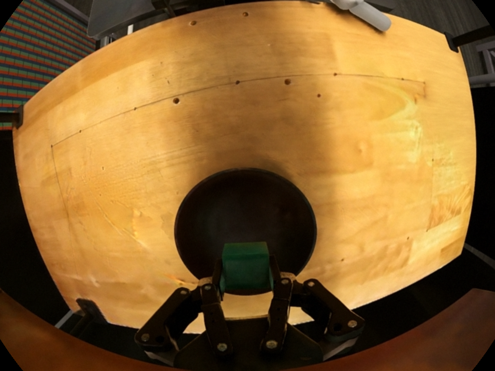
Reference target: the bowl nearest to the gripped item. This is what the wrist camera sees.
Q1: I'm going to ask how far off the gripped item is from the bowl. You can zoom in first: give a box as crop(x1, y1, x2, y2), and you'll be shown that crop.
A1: crop(130, 90, 390, 350)
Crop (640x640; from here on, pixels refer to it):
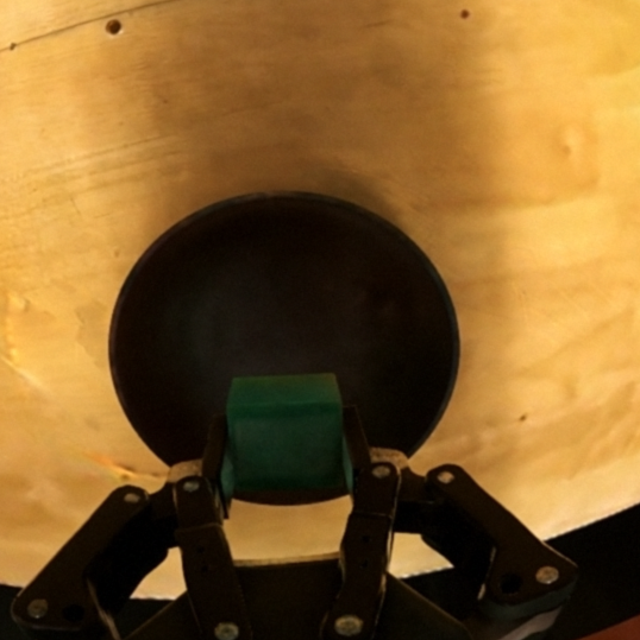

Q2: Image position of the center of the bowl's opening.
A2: [284, 373]

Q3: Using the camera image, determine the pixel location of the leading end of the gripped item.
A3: [285, 416]

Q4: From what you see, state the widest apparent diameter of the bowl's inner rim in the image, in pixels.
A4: 340

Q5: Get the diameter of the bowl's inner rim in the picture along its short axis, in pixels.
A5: 301

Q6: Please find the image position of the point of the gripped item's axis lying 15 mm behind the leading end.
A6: [286, 434]

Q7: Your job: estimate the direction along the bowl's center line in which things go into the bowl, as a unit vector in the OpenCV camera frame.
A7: [-0.01, -0.21, 0.98]

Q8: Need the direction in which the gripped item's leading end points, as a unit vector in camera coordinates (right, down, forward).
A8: [-0.02, -0.10, 1.00]

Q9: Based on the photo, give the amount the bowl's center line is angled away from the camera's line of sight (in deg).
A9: 28.1

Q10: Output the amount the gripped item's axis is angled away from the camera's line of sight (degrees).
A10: 26.7

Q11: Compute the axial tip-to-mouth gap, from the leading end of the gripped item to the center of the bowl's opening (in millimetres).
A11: 35.5

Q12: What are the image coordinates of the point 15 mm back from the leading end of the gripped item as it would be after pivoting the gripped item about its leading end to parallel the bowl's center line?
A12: [285, 438]

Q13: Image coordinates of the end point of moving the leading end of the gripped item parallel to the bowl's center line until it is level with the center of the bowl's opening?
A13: [285, 375]

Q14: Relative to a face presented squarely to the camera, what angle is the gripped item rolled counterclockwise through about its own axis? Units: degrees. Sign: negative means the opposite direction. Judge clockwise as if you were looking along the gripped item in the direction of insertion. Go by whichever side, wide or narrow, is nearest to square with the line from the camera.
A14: 1.8

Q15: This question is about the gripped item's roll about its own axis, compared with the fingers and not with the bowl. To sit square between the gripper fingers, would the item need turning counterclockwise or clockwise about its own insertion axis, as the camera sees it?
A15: Counterclockwise

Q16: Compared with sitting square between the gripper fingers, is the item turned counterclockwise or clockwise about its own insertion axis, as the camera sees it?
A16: Clockwise

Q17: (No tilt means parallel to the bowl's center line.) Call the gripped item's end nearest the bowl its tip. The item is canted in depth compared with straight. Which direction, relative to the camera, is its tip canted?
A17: Away from the camera

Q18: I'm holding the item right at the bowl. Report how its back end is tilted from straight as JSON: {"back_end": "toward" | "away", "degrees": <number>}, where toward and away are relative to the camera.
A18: {"back_end": "toward", "degrees": 6.4}
